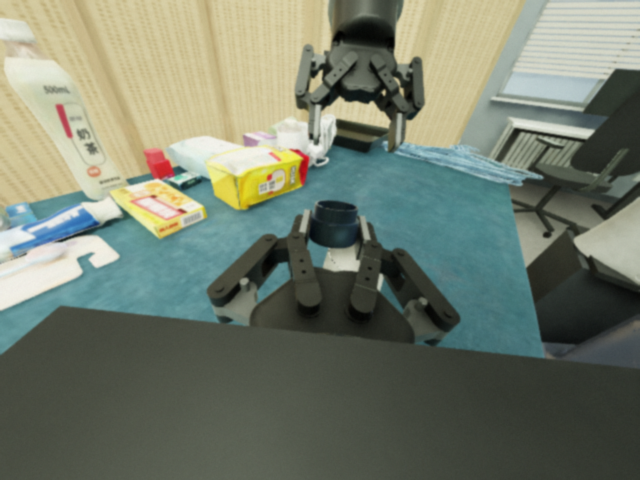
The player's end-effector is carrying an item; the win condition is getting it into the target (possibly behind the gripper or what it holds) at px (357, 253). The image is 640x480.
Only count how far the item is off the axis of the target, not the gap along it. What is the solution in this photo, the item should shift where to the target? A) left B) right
B
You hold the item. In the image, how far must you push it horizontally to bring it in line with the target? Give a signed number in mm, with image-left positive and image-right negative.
-25 mm
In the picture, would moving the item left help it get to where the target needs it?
No
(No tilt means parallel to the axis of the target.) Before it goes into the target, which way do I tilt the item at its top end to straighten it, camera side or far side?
Camera side
